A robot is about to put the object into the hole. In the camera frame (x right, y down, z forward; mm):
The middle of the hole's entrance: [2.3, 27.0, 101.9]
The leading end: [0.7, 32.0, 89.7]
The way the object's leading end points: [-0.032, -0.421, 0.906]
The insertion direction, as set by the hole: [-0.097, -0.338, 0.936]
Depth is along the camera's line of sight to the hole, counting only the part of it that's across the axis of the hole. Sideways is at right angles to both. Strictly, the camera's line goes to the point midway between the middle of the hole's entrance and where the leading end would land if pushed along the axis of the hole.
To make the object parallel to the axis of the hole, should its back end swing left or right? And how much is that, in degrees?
right, 4°
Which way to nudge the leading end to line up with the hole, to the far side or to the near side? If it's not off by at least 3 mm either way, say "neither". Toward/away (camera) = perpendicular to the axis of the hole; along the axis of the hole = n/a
neither
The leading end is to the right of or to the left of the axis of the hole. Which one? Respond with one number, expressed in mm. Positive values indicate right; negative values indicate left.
-2.9
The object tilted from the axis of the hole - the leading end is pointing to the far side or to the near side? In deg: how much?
near side, 4°
